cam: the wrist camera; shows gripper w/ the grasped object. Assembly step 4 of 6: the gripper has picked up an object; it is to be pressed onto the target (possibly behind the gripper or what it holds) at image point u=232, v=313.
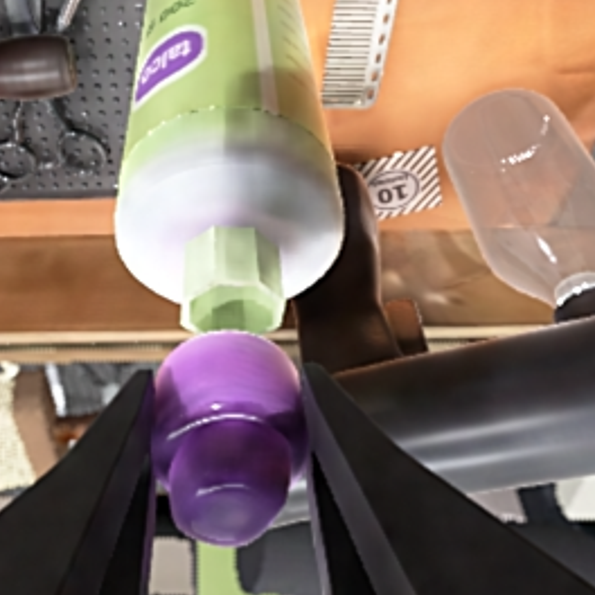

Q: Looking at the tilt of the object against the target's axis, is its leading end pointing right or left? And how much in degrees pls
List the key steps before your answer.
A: Leading end at (226, 386)
20 mm back along its center line: (231, 470)
If it were straight, that would be at (228, 491)
The difference has a component of 3.0 px right
At about 6.02 px/mm, that's 3.0 / 6.02 = 0.5 mm
Its rear end leans asin(0.5 / 20) = 1° that way, so its leading end points left
Final answer: Left, 1°
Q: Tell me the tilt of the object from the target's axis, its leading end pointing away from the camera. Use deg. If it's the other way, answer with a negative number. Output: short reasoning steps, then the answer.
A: If it were straight, the object would be seen about 59° from end-on
It's seen about 42° from end-on
Its rear end leans 59 - 42 = 17° closer to the camera, so its leading end points farther from the camera
Final answer: 17
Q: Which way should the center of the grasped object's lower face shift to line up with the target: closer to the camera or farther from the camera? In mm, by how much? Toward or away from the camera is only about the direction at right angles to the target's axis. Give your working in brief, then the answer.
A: Leading end at (226, 386), target at (232, 313)
Gap along the axis ≈ 15.9 mm
Pushed straight on, it lands at (225, 318)
Its miss has a component of 4.9 px farther from the camera
Scale that way ≈ 2.94 px/mm
Offset = 4.9 / 2.94 = 1.7 mm
Final answer: Closer, 1.7 mm
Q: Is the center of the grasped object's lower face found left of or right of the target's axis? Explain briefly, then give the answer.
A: Leading end at (226, 386), target at (232, 313)
Gap along the axis ≈ 15.9 mm
Pushed straight on, it lands at (225, 318)
Its miss has a component of 7.3 px left
Scale that way ≈ 4.81 px/mm
Offset = 7.3 / 4.81 = 1.5 mm
Final answer: Left
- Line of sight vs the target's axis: 53°
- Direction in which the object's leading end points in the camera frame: [-0.03, -0.45, 0.89]
